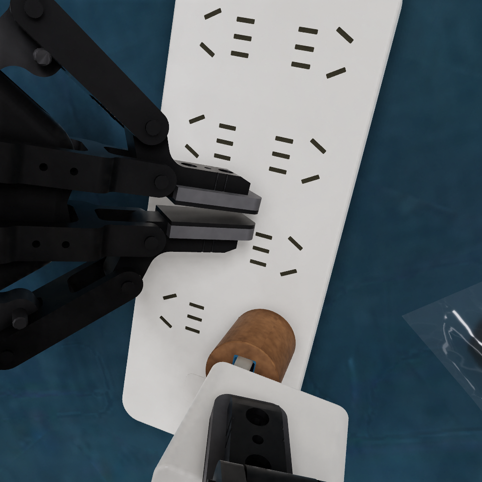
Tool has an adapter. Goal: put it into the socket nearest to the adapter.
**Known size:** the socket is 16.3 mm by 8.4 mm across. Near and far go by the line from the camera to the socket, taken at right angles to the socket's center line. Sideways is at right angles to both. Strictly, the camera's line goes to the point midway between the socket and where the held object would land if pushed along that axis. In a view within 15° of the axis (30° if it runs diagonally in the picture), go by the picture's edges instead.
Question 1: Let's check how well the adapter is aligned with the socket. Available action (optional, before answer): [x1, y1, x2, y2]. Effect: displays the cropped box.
[170, 320, 280, 430]
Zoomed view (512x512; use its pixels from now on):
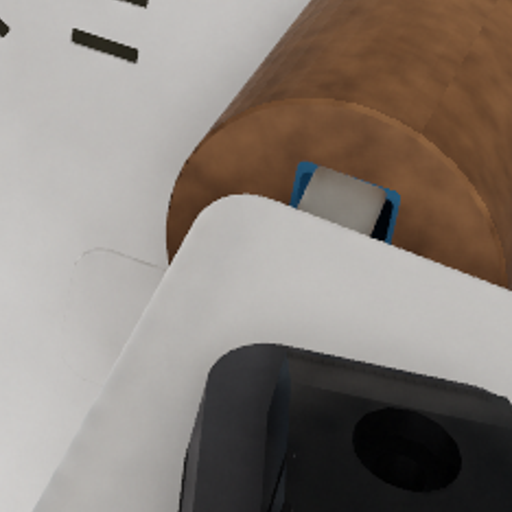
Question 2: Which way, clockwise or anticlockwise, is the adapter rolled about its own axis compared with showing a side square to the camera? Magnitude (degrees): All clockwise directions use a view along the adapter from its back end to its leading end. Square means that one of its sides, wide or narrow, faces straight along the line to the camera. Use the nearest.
anticlockwise, 6°
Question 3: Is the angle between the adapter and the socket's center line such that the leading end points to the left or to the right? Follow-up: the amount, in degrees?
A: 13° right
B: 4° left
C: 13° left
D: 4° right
B
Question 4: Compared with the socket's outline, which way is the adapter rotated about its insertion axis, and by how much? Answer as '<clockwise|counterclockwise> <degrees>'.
clockwise 4
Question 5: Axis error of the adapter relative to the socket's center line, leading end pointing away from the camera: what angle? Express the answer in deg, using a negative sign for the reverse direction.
-3
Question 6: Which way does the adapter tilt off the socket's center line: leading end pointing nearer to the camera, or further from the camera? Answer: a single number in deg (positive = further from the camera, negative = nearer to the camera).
-3
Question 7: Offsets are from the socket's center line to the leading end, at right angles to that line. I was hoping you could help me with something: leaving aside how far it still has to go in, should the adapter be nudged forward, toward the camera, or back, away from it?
back
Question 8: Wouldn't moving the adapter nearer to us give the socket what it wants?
No
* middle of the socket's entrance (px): (330, 266)
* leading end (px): (333, 242)
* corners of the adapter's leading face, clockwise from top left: (318, 161), (389, 188), (347, 321), (279, 294)
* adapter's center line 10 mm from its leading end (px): (301, 312)
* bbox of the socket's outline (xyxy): [268, 170, 394, 362]
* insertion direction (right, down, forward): [0.29, -0.23, 0.93]
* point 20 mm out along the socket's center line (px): (255, 394)
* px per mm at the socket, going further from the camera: 9.8
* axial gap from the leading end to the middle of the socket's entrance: 3 mm
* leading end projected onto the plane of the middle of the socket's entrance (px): (344, 224)
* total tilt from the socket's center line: 5°
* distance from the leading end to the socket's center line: 4 mm
